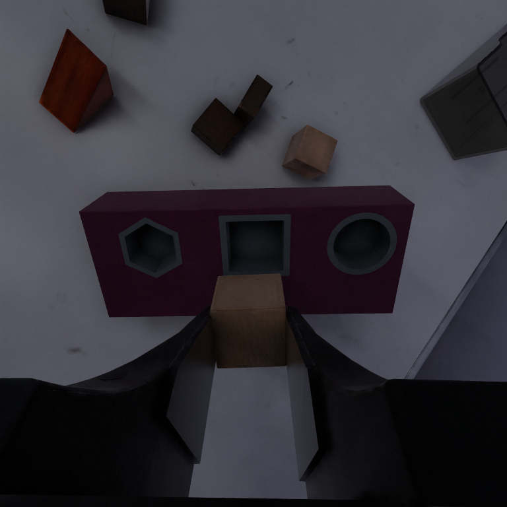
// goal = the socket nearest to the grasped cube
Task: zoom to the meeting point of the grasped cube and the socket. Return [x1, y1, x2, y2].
[150, 190, 350, 390]
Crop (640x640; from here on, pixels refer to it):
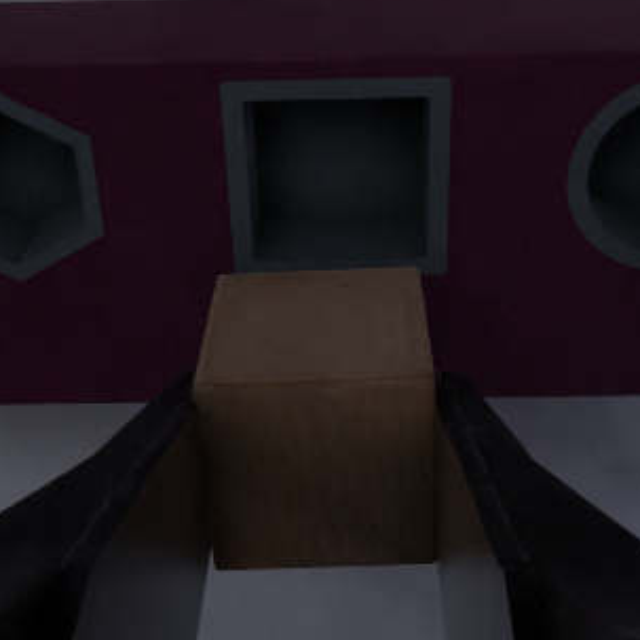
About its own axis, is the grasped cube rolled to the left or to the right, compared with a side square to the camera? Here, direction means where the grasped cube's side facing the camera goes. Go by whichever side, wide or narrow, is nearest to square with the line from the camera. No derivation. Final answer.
left
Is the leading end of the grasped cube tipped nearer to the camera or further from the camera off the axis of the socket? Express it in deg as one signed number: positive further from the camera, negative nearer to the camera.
3
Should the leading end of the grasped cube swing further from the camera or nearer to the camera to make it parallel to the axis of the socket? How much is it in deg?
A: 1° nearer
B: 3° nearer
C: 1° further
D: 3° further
B
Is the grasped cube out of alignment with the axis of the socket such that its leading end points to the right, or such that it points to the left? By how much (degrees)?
0°
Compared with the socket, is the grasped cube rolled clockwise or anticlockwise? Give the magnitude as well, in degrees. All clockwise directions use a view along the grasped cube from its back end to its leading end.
1° anticlockwise
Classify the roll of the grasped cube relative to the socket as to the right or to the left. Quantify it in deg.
1° left
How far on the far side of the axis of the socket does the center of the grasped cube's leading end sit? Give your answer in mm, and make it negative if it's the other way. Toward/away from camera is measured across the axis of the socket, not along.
15.3
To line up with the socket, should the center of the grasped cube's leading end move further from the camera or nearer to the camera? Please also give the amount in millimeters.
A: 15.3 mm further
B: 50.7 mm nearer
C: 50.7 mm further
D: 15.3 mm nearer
D
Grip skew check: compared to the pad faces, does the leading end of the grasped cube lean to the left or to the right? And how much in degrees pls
1° left
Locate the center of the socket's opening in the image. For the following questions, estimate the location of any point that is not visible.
(338, 182)
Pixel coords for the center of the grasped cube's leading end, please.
(323, 353)
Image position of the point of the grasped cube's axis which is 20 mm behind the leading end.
(320, 432)
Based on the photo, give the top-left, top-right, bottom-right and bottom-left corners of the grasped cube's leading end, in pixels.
(217, 272), (419, 264), (422, 429), (234, 436)
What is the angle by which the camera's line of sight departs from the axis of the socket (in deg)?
26
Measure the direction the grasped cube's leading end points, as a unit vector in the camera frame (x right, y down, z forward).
[0.01, -0.41, 0.91]
